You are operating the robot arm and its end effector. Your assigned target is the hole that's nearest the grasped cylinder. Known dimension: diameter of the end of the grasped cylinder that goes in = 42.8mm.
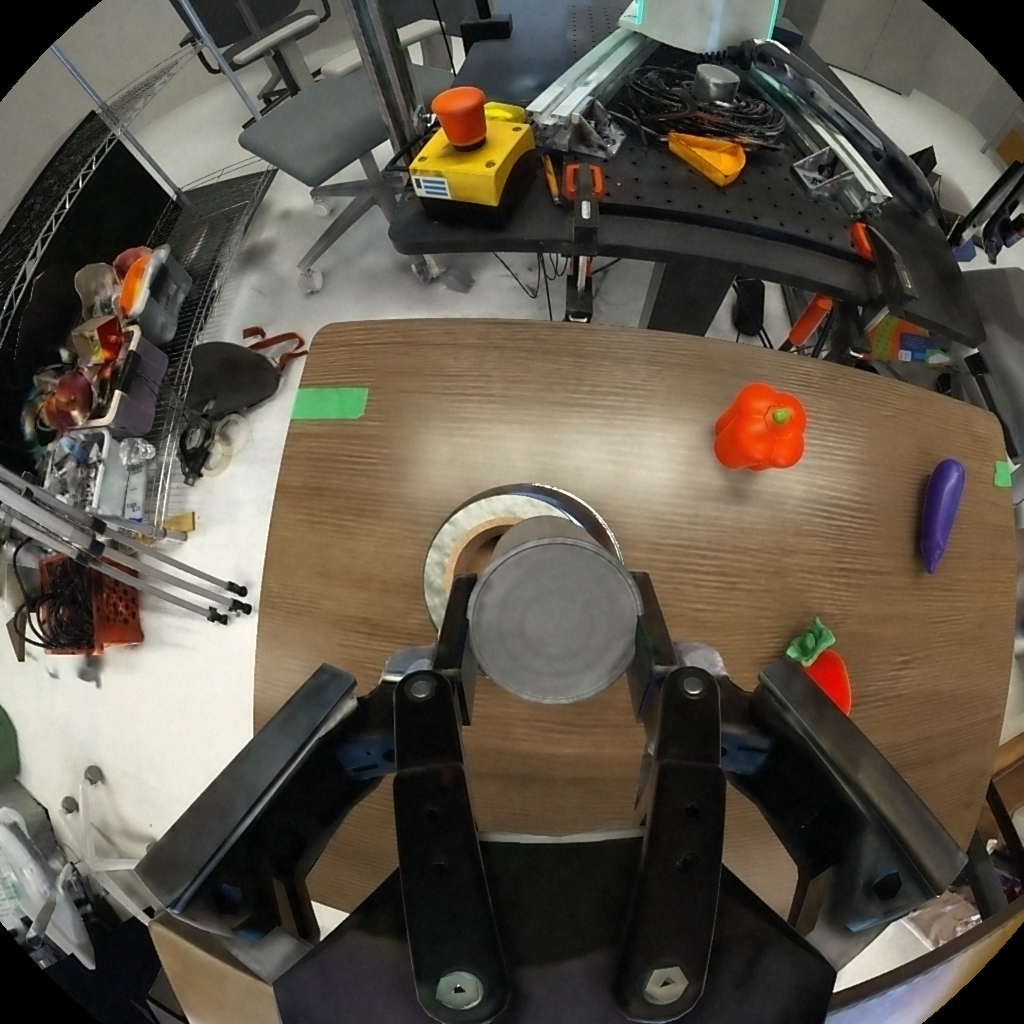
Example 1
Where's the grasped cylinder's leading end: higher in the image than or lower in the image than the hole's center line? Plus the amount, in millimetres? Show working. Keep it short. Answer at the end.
Leading end at (546, 572), hole at (508, 580)
Gap along the axis ≈ 6.5 mm
Pushed straight in, it lands at (546, 572)
Its miss has a component of 7.6 px up in the image
Scale that way ≈ 2.56 px/mm
Offset = 7.6 / 2.56 = 3.0 mm
Final answer: 3.0 mm higher
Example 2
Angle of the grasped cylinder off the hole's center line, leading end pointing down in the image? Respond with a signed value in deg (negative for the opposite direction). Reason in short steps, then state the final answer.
Leading end at (546, 572)
50 mm back along its center line: (553, 610)
If it were straight, that would be at (544, 563)
The difference has a component of 46.6 px down in the image
At about 3.77 px/mm, that's 46.6 / 3.77 = 12.4 mm
Its tail end leans asin(12.4 / 50) = 14° that way, so its leading end points up in the image
Final answer: -14
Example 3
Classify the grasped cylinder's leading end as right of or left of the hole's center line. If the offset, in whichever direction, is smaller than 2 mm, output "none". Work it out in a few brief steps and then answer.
Leading end at (546, 572), hole at (508, 580)
Gap along the axis ≈ 6.5 mm
Pushed straight in, it lands at (546, 572)
Its miss has a component of 38.1 px right
Scale that way ≈ 2.57 px/mm
Offset = 38.1 / 2.57 = 14.8 mm
Final answer: right
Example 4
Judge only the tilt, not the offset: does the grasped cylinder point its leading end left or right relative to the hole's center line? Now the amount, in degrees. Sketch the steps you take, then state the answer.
Leading end at (546, 572)
50 mm back along its center line: (553, 610)
If it were straight, that would be at (544, 563)
The difference has a component of 8.6 px right
At about 3.78 px/mm, that's 8.6 / 3.78 = 2.3 mm
Its tail end leans asin(2.3 / 50) = 3° that way, so its leading end points left
Final answer: 3 deg left
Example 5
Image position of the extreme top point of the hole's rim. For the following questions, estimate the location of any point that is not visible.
(508, 524)
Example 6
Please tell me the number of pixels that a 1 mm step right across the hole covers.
2.6
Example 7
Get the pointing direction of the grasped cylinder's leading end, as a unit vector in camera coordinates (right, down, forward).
[0.04, -0.07, 1.00]
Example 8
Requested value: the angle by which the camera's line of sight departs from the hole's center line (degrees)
6
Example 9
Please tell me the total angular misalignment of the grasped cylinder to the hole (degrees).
15
